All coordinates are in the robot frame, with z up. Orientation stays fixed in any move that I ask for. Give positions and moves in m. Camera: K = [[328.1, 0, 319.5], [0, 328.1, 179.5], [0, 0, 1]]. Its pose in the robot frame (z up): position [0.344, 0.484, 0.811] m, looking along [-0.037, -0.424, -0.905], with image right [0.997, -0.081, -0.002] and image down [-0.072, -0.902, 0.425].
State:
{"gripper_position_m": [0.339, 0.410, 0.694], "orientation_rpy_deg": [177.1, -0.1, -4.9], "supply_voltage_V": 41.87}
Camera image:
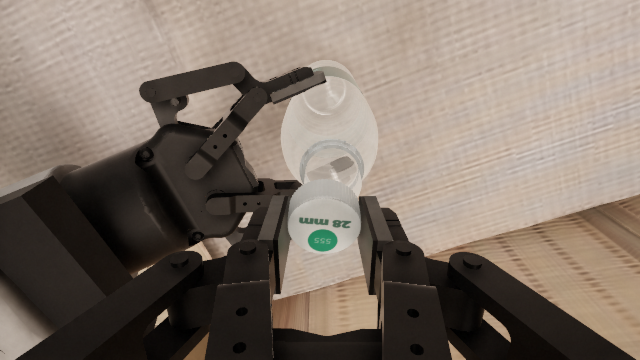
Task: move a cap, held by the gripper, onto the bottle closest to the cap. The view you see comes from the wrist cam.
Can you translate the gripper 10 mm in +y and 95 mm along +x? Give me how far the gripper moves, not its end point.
[0.095, 0.010, 0.000]

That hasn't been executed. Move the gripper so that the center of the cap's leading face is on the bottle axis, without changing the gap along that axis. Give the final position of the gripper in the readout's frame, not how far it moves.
[0.344, 0.417, 0.694]
